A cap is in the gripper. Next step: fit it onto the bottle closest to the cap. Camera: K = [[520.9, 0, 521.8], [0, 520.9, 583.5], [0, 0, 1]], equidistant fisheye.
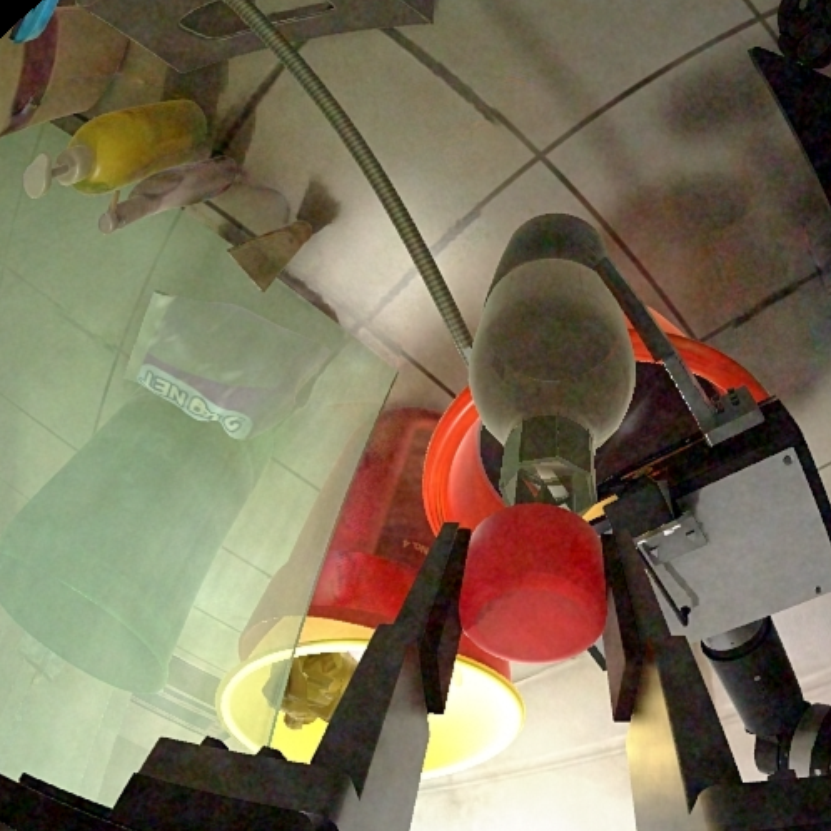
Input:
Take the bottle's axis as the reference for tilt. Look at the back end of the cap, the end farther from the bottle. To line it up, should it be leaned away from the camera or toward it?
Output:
Away

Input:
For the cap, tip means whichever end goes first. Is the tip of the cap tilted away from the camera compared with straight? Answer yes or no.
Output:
yes

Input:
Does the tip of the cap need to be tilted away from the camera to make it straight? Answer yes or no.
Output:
no

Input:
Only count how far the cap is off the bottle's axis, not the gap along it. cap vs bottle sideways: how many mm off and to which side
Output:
2.7 mm, left

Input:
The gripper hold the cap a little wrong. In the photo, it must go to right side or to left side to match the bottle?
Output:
Right side
